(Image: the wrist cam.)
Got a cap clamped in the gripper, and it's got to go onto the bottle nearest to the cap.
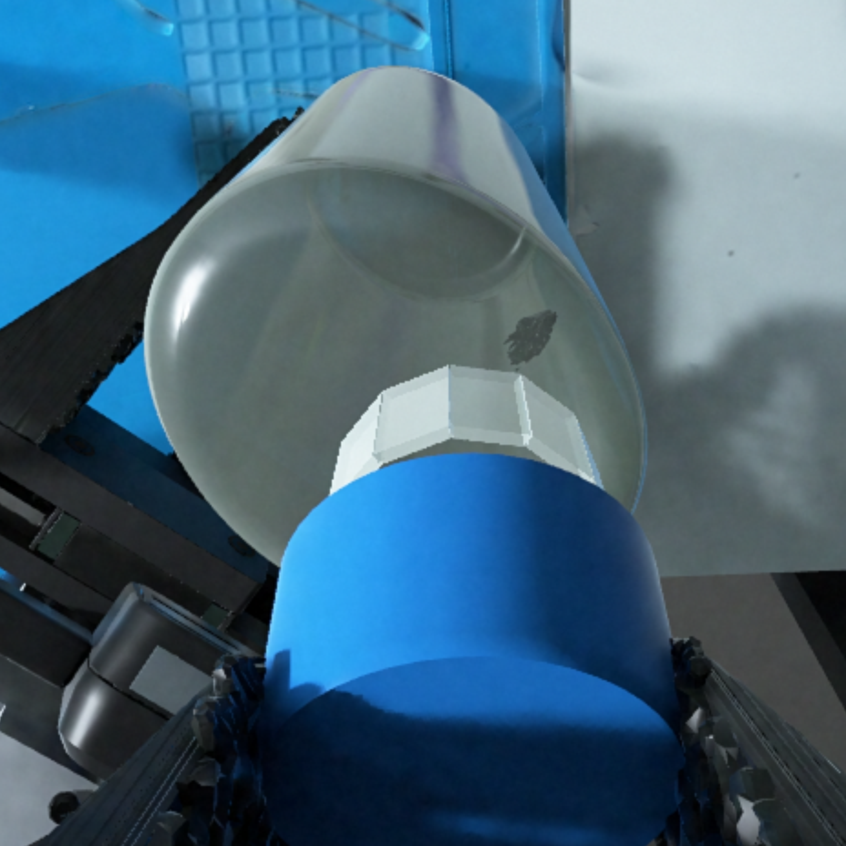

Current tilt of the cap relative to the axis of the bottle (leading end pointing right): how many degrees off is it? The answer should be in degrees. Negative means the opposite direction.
+1
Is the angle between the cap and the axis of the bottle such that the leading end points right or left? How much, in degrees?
1° right
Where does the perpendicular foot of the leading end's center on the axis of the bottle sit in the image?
[470, 597]
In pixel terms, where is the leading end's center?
[469, 594]
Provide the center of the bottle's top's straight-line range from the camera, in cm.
11.4 cm
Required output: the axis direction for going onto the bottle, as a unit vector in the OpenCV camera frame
[-0.03, -0.32, 0.95]
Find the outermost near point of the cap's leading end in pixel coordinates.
[462, 452]
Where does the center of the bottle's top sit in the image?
[469, 565]
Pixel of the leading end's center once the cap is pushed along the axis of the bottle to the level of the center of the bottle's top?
[467, 562]
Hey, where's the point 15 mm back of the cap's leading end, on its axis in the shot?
[471, 725]
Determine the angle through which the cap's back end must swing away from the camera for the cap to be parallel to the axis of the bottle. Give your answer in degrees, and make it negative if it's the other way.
-17
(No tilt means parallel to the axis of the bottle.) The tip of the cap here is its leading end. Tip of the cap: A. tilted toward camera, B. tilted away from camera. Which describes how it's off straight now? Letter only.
A
